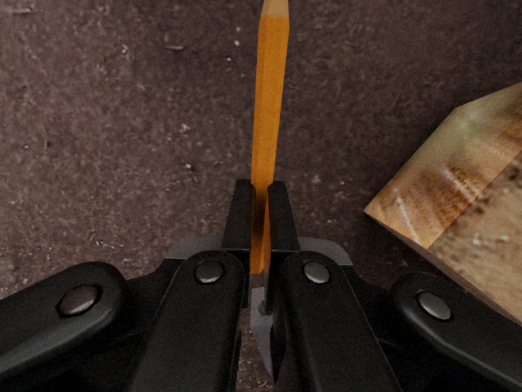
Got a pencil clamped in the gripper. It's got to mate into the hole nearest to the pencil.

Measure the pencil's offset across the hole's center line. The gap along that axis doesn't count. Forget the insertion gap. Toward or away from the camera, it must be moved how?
Away from the camera
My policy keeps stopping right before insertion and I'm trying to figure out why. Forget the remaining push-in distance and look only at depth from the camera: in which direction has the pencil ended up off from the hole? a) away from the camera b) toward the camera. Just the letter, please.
b
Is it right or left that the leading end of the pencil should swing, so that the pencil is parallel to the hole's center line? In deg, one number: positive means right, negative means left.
15
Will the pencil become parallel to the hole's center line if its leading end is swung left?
no
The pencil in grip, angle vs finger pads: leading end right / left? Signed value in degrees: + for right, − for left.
0
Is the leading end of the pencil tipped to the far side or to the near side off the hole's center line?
far side
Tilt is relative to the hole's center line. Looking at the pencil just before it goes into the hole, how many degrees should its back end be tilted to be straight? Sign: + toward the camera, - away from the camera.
-4°
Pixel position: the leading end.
x=254, y=267
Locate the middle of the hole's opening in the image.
x=266, y=307
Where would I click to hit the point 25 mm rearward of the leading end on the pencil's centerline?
x=258, y=223
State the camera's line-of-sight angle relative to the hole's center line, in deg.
35°
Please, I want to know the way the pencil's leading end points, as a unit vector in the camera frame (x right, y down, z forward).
[-0.07, 0.87, 0.49]
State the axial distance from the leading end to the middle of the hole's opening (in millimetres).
32.7 mm
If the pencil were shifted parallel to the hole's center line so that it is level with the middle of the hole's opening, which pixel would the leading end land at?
x=268, y=311
